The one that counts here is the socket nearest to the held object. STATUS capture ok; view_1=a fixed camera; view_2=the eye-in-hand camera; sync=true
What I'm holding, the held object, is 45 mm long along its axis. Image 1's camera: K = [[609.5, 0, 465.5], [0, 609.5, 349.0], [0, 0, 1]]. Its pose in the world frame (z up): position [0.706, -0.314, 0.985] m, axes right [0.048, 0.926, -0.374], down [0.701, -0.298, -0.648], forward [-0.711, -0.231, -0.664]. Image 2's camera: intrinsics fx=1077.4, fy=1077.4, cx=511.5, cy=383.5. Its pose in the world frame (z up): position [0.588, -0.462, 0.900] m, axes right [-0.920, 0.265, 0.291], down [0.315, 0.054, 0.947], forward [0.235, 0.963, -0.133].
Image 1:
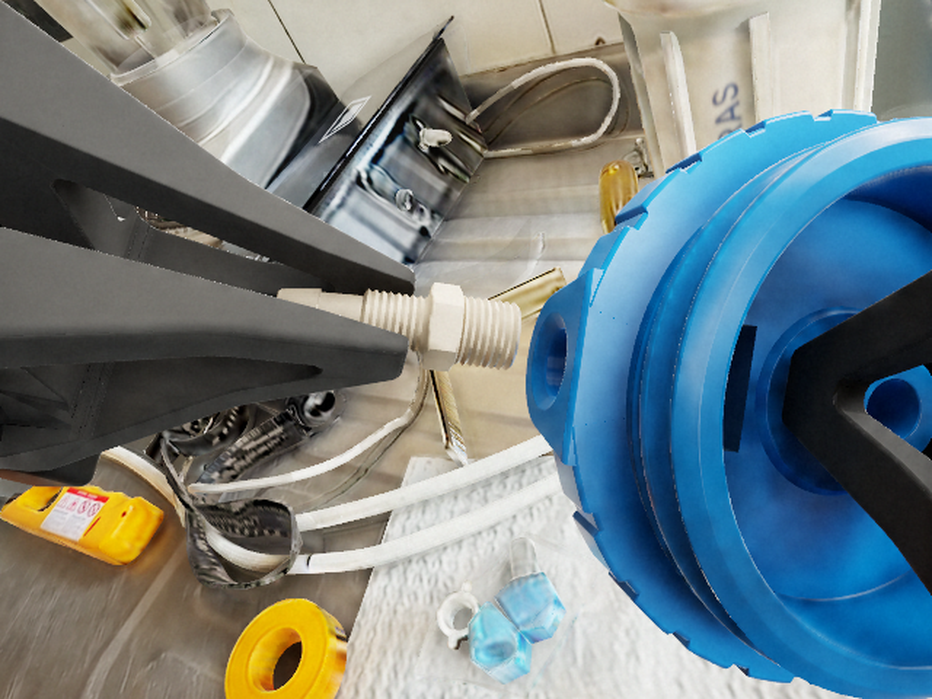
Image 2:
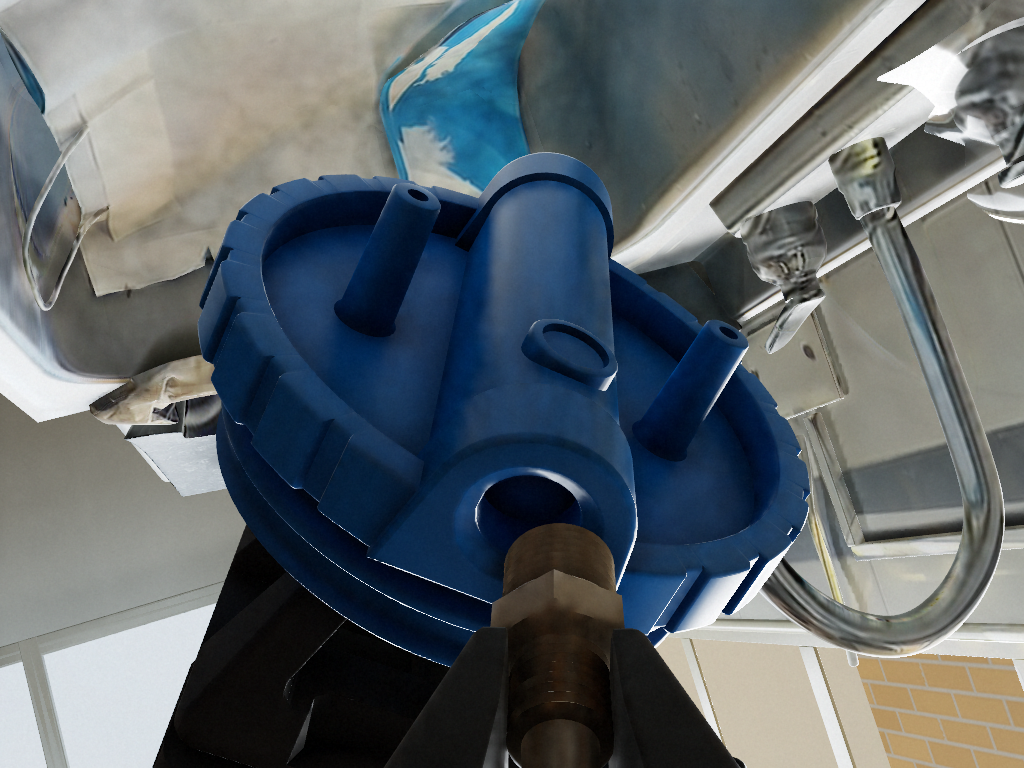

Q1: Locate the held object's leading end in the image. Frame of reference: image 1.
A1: [512, 337]
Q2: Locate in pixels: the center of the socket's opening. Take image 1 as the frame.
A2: [548, 361]
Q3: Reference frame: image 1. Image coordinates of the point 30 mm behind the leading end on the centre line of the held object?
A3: [357, 316]
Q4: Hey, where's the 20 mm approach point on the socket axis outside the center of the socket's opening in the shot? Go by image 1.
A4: [447, 347]
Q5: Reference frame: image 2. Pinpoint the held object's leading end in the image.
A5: [559, 565]
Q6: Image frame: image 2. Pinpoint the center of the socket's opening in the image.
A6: [527, 528]
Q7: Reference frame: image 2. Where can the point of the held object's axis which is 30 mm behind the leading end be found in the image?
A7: [560, 754]
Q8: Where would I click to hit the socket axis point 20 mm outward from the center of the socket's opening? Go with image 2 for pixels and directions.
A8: [521, 638]
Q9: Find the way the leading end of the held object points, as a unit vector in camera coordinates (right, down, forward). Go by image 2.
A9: [0.03, -0.47, 0.88]
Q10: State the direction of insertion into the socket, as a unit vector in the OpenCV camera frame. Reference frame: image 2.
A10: [0.05, -0.51, 0.86]
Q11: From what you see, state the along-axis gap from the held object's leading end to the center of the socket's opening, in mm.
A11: 7.2 mm
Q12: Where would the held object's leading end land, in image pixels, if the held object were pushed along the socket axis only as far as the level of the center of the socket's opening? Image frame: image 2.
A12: [559, 528]
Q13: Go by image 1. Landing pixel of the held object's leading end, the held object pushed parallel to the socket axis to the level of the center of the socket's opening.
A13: [547, 342]
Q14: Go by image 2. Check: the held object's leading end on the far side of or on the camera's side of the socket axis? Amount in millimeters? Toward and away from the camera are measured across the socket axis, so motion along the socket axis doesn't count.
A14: Camera's side, 0.2 mm
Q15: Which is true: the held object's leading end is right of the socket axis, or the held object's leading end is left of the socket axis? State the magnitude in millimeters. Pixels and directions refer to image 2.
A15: Right, 4.1 mm
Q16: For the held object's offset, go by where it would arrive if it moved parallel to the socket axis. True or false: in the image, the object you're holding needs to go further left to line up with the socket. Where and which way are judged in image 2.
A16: True
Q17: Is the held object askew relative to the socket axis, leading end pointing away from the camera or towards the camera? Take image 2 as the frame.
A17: Away
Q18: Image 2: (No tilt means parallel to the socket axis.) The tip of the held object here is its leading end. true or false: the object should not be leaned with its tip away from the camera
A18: true
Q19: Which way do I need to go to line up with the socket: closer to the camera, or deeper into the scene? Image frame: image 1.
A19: Closer to the camera.
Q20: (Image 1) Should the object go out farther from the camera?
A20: No
